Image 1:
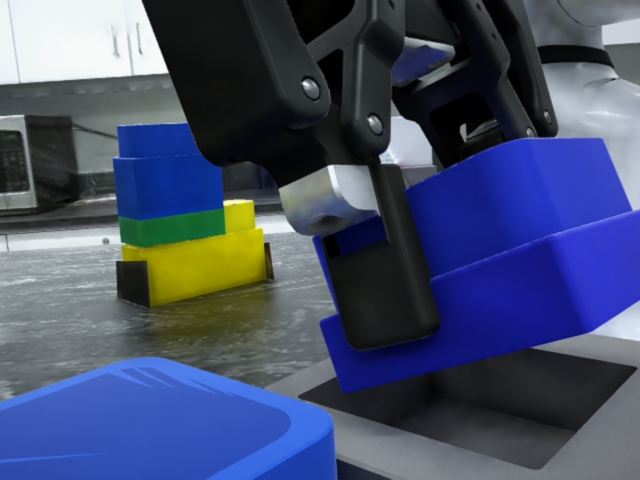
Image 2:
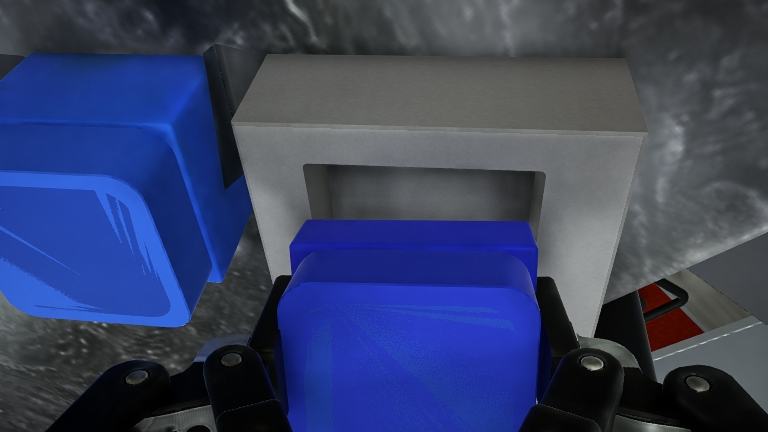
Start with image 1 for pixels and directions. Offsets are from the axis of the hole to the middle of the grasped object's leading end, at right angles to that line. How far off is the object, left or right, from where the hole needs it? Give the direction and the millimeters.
10.8 mm right
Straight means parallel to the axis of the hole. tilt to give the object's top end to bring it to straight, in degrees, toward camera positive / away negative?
+13°
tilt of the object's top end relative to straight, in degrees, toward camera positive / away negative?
-13°
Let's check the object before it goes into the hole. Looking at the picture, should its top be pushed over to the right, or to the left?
Right
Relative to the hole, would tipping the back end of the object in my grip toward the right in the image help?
Yes
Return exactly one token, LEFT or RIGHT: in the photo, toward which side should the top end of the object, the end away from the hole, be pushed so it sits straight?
RIGHT
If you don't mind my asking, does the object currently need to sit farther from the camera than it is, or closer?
farther
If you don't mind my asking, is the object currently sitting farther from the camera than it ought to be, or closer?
closer
